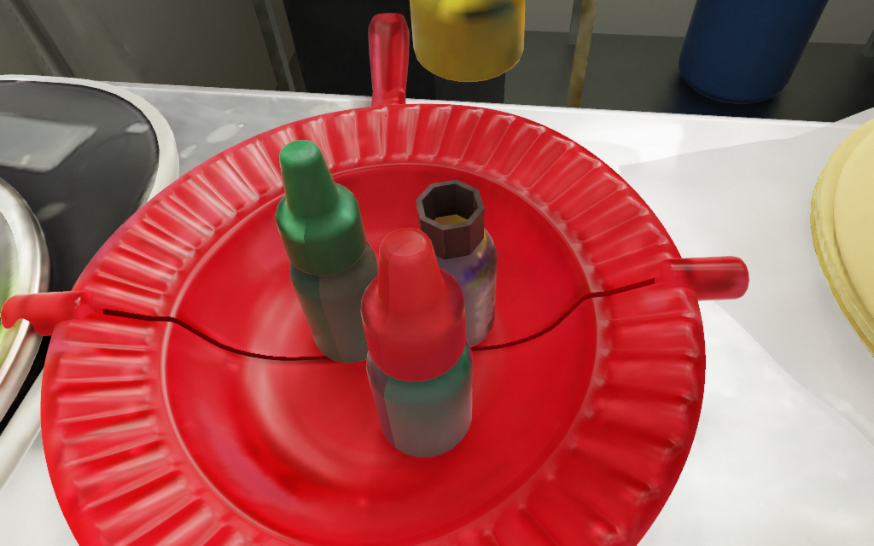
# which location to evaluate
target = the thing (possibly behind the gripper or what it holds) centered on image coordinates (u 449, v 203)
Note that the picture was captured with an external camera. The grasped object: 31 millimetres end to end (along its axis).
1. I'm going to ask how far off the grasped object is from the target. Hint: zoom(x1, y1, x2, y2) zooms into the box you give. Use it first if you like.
zoom(330, 0, 670, 340)
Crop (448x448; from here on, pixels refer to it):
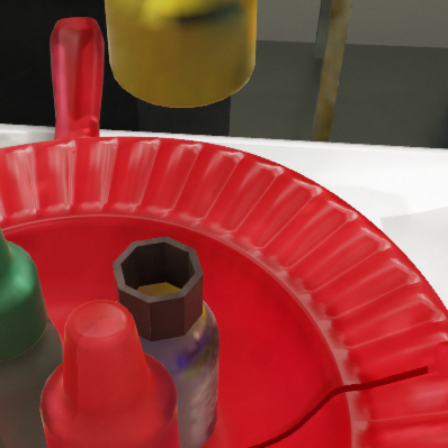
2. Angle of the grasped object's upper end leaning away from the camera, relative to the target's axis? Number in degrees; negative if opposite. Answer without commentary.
0
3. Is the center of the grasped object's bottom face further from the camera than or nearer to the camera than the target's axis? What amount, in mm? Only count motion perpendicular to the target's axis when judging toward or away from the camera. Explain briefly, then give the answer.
Bottom at [182, 66], target at [157, 268]
Gap along the axis ≈ 39.1 mm
Pushed straight on, it lands at [183, 257]
Its miss has a component of 10.0 px further from the camera
Scale that way ≈ 3.97 px/mm
Offset = 10.0 / 3.97 = 2.5 mm
Final answer: 2.5 mm further
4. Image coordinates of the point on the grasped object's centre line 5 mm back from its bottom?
[181, 34]
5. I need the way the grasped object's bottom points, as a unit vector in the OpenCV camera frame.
[0.05, 0.60, 0.80]
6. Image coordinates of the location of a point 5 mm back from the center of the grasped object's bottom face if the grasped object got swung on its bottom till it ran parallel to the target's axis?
[182, 34]
